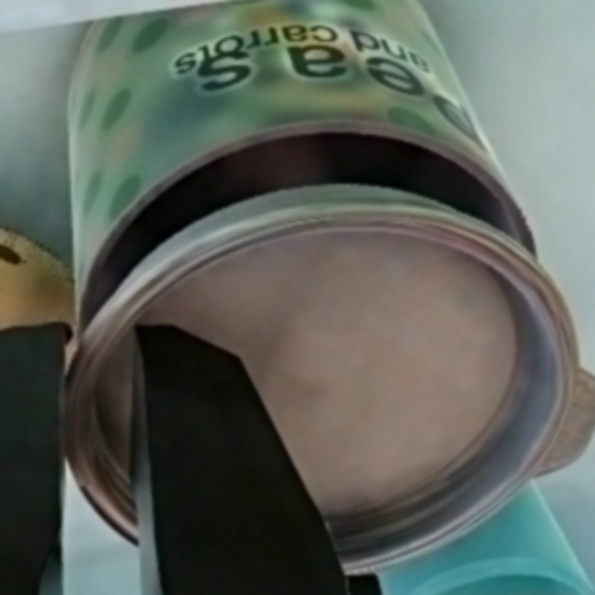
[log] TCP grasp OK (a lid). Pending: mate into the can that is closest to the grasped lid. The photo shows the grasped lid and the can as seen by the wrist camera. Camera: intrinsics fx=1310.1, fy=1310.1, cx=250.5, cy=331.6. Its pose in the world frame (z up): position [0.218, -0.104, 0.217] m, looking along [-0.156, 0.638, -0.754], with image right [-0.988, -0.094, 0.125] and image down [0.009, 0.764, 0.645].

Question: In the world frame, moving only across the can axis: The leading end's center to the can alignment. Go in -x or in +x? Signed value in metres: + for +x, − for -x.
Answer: -0.001

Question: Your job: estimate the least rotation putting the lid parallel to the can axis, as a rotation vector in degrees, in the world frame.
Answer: [0, 0, 0]

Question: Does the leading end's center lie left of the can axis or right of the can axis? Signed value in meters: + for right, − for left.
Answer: -0.001

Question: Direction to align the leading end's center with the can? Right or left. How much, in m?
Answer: right, 0.001 m
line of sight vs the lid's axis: 43.6°
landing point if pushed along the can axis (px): (301, 322)

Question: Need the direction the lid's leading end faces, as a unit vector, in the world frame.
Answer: [0.00, -0.01, -1.00]
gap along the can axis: 0.010 m

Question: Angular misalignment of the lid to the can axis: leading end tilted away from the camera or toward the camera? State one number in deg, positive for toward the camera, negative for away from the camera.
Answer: 0.4
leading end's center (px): (313, 370)
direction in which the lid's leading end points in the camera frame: [-0.12, -0.65, 0.75]
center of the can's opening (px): (310, 321)
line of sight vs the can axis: 41.2°
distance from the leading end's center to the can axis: 0.001 m
